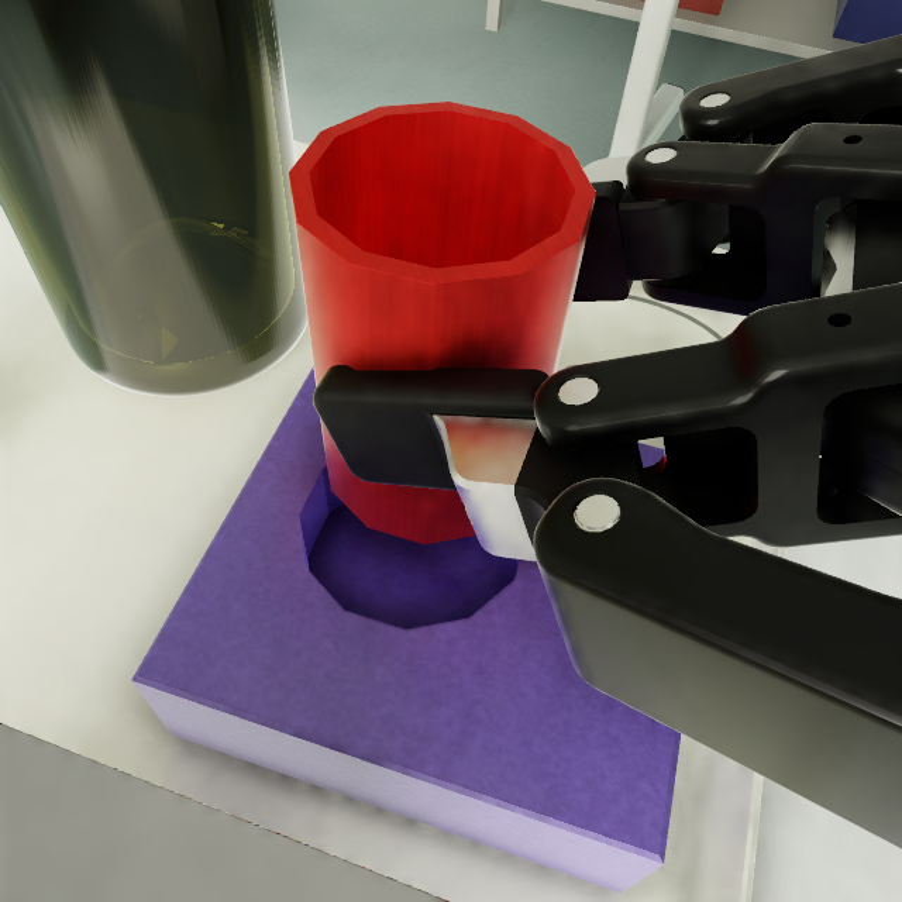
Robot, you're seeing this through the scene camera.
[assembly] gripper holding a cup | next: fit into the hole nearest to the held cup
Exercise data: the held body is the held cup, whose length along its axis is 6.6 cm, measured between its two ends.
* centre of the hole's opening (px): (414, 522)
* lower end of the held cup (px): (430, 452)
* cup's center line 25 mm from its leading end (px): (434, 372)
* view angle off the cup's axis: 37°
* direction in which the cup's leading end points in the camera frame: [-0.05, 0.61, 0.79]
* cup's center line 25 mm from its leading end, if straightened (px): (434, 373)
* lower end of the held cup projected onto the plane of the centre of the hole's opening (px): (430, 454)

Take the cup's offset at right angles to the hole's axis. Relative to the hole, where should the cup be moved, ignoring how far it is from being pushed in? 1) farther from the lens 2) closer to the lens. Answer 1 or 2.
2

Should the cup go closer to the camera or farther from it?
Closer
